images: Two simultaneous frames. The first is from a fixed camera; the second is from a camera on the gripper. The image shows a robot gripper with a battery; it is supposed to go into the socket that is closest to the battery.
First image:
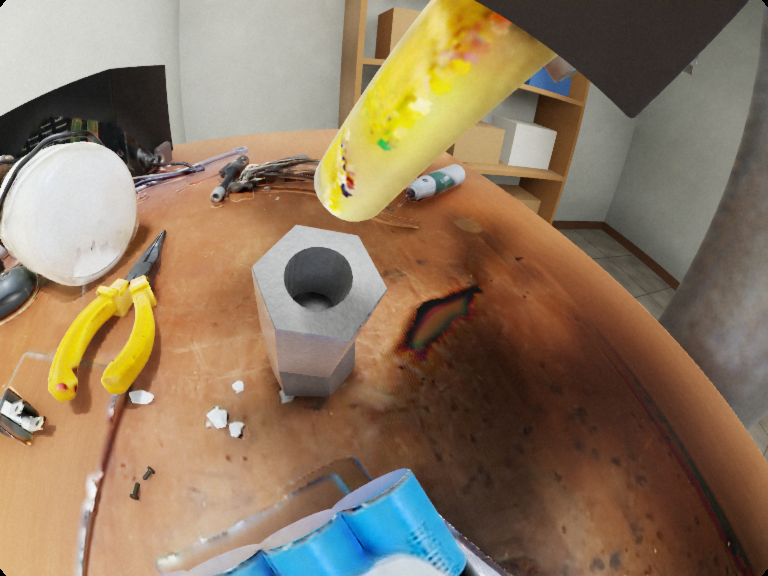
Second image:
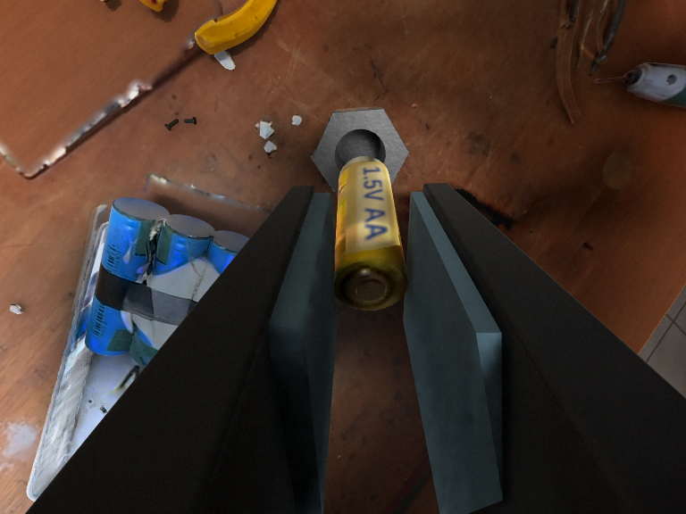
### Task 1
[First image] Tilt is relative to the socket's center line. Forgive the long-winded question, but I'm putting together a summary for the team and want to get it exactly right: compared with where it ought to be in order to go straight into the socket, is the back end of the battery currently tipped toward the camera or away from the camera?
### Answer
Toward
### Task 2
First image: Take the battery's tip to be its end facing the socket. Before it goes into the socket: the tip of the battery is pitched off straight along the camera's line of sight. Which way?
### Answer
Away from the lens
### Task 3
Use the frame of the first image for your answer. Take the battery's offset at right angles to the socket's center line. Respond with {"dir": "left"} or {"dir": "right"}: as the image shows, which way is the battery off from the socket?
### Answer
{"dir": "right"}
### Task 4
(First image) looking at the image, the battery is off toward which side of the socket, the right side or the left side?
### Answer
the right side
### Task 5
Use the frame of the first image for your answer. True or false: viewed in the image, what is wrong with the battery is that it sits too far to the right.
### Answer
True
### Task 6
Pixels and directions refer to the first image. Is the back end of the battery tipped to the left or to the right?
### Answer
right
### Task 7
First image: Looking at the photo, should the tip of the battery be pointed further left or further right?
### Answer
It should be pointed further right.
